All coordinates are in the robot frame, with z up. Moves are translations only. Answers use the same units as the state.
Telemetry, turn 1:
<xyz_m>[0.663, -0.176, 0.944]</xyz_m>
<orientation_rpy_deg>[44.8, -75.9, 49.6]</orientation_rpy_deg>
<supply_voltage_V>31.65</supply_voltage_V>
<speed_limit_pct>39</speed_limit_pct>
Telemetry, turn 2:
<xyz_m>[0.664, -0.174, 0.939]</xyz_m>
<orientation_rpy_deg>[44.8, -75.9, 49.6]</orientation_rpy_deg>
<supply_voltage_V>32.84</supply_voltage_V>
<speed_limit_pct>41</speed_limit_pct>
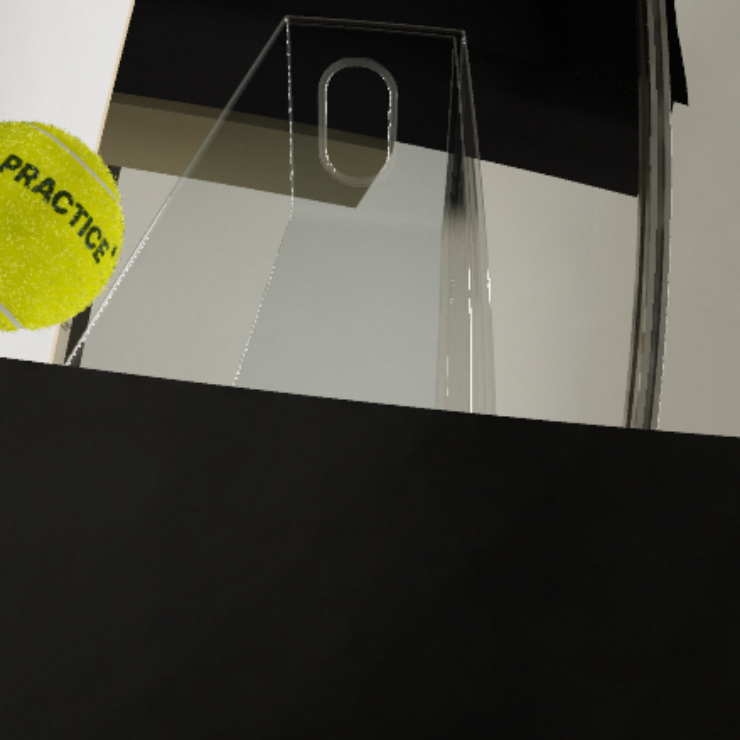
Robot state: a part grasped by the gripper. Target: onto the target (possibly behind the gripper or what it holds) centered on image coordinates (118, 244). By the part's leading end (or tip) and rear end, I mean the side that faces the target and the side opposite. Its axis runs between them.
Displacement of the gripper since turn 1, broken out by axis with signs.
[0.001, 0.002, -0.005]
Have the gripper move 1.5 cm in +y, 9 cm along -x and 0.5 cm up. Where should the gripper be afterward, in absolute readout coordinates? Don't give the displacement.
[0.574, -0.159, 0.944]
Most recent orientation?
[44.8, -75.9, 49.6]
